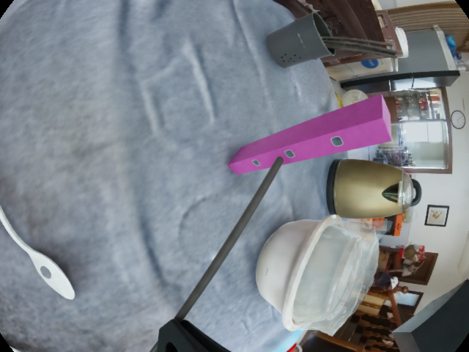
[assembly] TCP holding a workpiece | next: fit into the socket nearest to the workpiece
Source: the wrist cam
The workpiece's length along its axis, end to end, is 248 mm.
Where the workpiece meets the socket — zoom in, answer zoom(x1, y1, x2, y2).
zoom(220, 100, 320, 200)
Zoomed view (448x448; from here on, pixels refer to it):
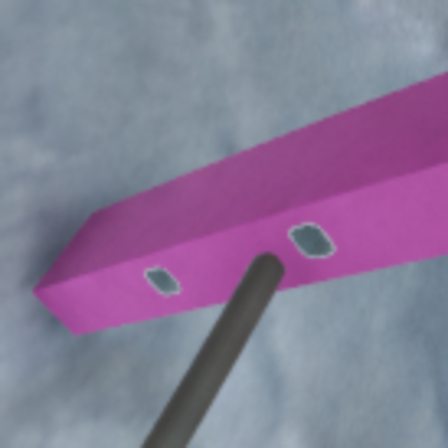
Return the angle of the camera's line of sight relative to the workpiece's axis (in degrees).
53.1 degrees
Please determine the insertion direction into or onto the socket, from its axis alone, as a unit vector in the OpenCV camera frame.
[0.53, -0.73, 0.43]
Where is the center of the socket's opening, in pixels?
(311, 241)
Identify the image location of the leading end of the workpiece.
(271, 262)
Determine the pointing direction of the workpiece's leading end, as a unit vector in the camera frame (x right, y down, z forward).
[0.52, -0.74, 0.43]
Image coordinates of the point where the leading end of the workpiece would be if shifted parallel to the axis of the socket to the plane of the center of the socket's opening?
(294, 222)
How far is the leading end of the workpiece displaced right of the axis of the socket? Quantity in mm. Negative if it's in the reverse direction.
-4.6
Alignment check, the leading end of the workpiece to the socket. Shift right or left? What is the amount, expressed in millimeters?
right, 4.6 mm
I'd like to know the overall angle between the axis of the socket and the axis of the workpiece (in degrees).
0.7 degrees
